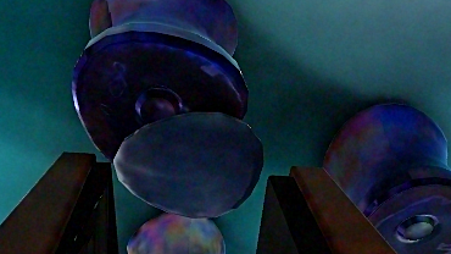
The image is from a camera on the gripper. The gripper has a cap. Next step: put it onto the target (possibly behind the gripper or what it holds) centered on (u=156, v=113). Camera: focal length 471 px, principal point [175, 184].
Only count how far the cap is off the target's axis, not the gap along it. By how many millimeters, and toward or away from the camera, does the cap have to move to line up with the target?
6.2 mm toward the camera.
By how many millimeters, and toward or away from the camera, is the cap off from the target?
6.2 mm away from the camera.
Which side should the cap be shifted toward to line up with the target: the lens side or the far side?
the lens side
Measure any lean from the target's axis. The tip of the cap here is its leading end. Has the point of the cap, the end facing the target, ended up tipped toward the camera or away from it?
Toward the camera
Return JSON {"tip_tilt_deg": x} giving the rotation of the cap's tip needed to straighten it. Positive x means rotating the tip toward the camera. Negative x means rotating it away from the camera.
{"tip_tilt_deg": -4.1}
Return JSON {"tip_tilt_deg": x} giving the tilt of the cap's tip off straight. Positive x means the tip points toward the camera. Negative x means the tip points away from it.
{"tip_tilt_deg": 4.1}
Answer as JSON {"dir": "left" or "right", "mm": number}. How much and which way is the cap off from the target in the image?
{"dir": "right", "mm": 4.8}
